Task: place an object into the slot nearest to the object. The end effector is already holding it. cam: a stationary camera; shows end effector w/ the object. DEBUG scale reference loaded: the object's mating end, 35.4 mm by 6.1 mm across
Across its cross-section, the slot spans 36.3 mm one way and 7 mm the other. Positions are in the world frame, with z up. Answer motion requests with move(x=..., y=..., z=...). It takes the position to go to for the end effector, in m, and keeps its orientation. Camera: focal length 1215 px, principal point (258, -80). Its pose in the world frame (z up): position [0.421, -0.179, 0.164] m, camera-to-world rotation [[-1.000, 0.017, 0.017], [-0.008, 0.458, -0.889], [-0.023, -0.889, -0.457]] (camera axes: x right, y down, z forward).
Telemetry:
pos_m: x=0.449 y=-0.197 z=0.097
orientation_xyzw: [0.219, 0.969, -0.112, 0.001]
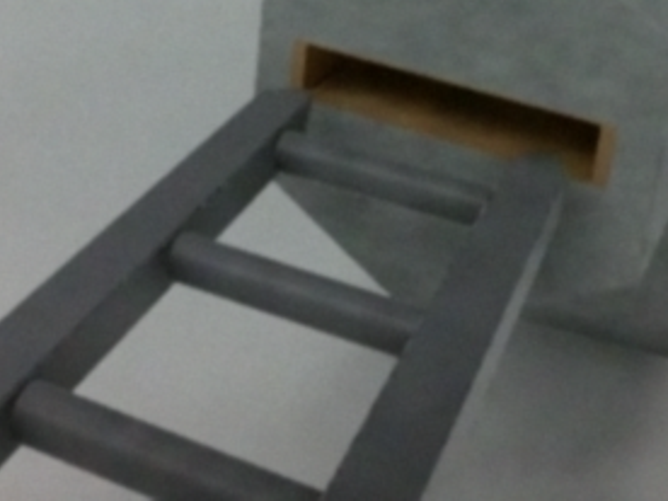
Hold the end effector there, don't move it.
move(x=0.449, y=-0.197, z=0.097)
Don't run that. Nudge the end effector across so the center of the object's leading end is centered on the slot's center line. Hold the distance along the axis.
move(x=0.448, y=-0.197, z=0.099)
